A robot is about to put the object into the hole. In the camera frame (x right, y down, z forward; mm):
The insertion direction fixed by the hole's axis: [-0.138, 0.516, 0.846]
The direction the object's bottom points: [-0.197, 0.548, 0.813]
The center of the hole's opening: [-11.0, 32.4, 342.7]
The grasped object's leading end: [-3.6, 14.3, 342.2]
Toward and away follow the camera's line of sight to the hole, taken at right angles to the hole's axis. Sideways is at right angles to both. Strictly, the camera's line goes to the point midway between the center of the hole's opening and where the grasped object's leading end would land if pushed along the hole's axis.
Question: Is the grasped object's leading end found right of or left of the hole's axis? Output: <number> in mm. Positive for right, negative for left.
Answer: 3
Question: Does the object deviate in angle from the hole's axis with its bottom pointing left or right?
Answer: left
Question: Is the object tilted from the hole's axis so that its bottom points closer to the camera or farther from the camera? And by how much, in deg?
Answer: closer, 3°
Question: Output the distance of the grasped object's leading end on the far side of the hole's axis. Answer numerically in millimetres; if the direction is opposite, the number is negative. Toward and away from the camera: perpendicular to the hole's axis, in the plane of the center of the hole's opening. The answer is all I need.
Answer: 16
